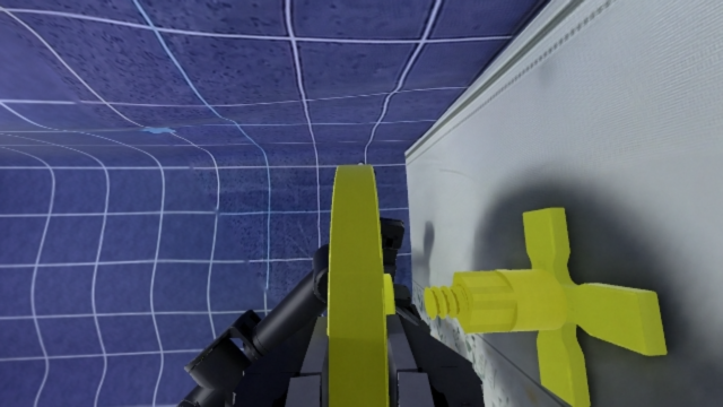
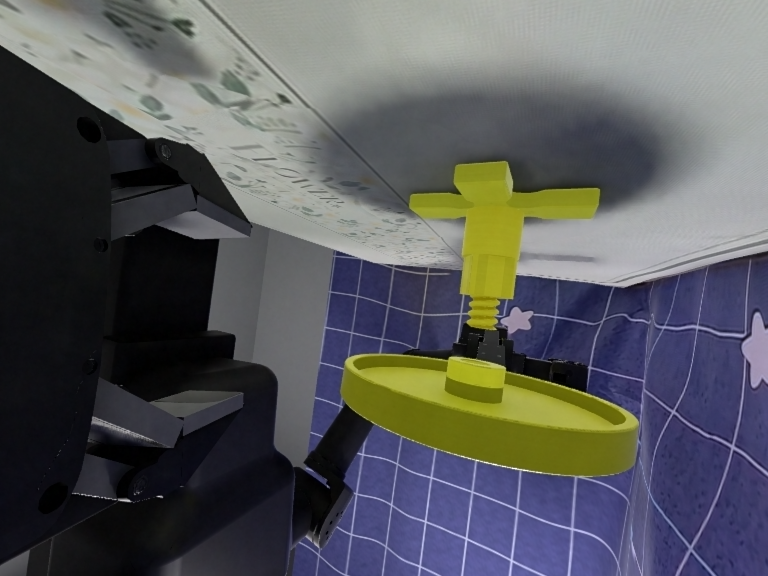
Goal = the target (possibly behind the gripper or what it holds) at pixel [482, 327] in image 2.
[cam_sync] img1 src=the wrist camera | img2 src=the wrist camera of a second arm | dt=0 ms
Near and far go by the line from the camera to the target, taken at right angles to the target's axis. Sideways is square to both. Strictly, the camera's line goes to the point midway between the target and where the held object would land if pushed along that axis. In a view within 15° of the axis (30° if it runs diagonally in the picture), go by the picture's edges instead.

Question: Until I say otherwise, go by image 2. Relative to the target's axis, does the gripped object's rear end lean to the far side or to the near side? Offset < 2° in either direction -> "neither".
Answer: near side
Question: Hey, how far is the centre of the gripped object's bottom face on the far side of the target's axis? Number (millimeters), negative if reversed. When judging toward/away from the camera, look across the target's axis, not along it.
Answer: -2
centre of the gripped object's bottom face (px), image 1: (391, 304)
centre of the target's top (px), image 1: (428, 302)
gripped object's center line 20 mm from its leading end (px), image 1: (362, 304)
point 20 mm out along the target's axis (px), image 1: (400, 303)
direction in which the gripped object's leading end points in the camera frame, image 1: [1.00, -0.02, 0.02]
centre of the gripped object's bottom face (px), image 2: (476, 362)
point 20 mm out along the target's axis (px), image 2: (479, 354)
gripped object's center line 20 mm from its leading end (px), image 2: (473, 389)
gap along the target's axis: 26 mm
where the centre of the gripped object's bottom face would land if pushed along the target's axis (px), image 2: (480, 327)
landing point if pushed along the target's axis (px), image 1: (427, 302)
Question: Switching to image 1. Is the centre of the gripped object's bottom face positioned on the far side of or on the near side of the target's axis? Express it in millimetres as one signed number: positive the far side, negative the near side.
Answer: 3
